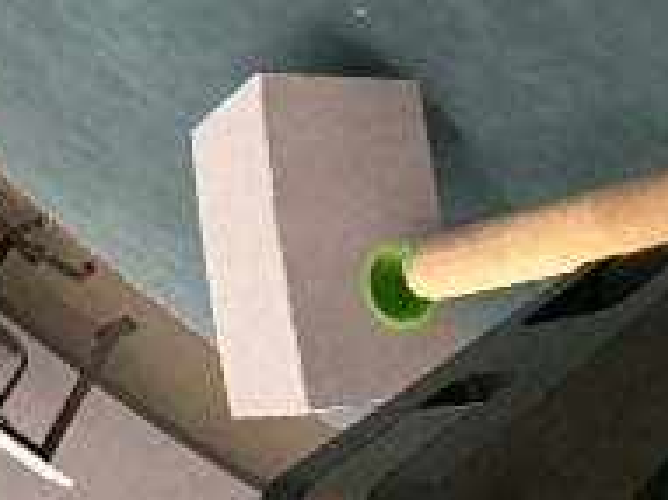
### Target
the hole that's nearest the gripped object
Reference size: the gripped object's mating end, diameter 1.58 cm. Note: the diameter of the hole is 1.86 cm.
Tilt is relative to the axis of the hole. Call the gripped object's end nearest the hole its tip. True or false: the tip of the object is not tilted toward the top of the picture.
False

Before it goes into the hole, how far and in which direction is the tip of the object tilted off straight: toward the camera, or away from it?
4° toward the camera

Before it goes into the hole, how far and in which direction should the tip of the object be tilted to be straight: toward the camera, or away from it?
4° away from the camera

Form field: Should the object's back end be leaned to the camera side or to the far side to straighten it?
The back end should be leaned 4° to the camera side.

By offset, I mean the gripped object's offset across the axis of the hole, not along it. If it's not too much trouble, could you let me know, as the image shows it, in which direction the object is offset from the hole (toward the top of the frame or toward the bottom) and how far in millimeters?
Toward the top of the frame, 2.0 mm

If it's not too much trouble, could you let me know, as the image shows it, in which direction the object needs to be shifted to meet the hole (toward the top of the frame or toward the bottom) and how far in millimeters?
Toward the bottom of the frame, 2.0 mm

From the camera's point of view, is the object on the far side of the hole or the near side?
The far side
